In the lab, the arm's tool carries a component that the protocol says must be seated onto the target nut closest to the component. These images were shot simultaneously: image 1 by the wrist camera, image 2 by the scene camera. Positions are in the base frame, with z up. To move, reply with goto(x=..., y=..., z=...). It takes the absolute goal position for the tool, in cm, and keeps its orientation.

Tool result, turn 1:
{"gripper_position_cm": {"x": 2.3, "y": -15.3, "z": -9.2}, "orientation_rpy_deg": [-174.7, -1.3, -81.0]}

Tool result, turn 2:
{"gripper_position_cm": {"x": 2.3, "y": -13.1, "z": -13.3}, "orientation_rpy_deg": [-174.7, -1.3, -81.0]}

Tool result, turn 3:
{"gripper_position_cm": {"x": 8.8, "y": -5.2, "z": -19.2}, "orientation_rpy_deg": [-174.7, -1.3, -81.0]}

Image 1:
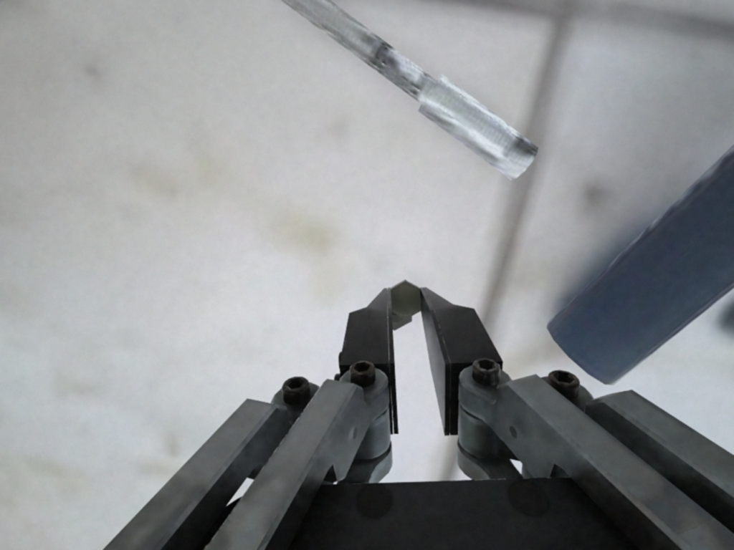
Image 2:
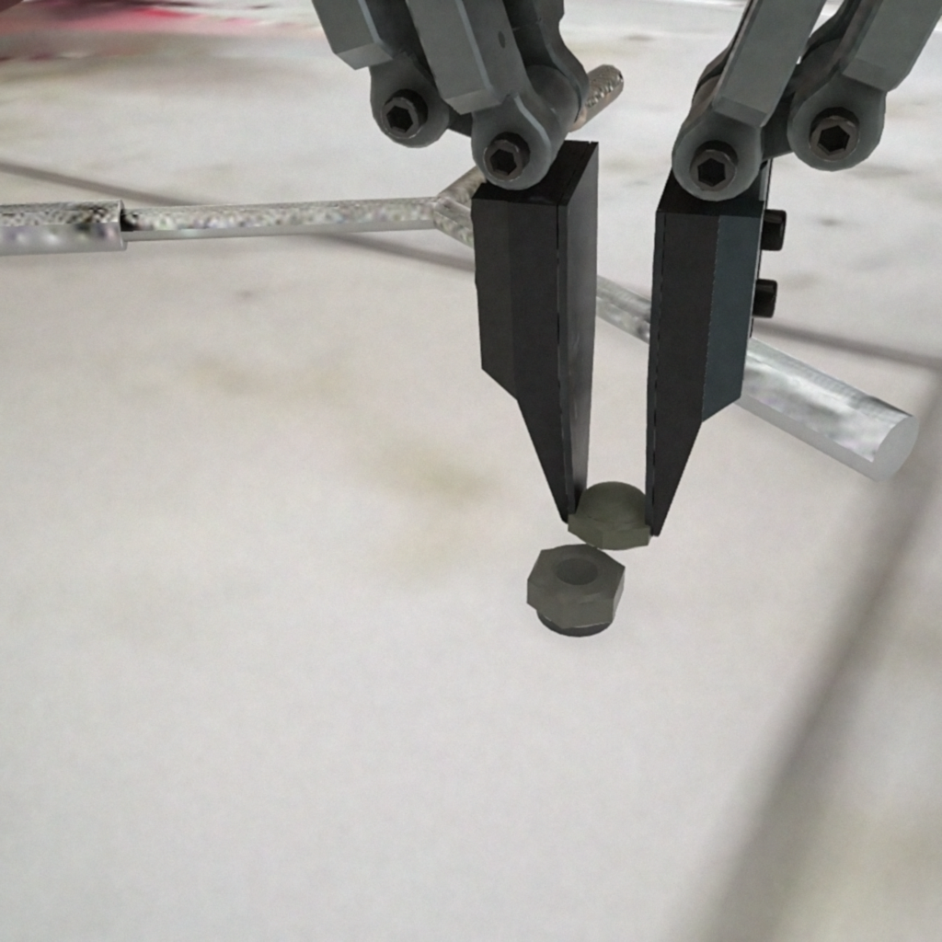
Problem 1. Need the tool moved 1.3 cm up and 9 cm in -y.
goto(x=8.8, y=-14.2, z=-17.9)
